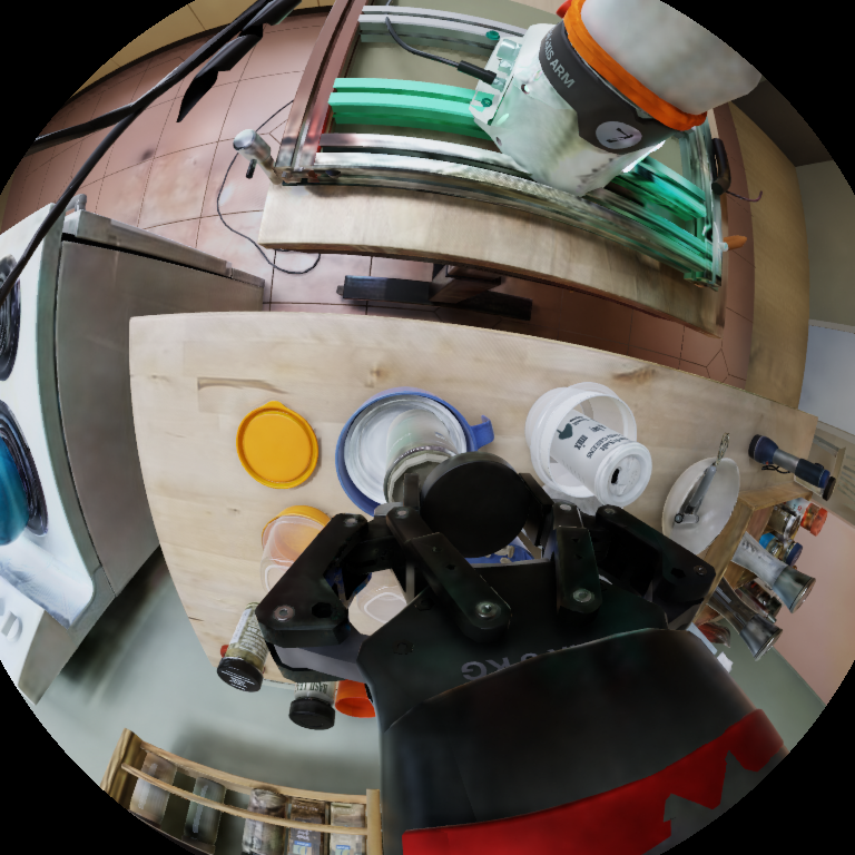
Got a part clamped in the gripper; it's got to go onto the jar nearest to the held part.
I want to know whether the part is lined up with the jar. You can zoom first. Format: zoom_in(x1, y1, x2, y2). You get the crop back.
zoom_in(350, 310, 620, 580)
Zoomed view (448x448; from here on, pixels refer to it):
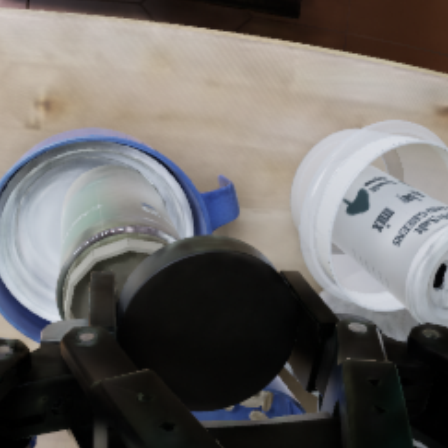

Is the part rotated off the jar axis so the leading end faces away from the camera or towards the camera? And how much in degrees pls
away, 4 degrees

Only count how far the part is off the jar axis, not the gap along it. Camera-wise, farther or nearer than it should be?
Nearer

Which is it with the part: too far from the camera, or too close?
Too close to the camera, 1.4 mm.

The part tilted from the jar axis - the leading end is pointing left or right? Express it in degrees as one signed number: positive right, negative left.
1
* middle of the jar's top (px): (133, 310)
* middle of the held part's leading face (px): (202, 317)
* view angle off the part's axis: 28 degrees
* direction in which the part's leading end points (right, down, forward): [-0.06, -0.23, 0.97]
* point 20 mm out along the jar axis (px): (140, 342)
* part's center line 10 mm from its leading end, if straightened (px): (210, 335)
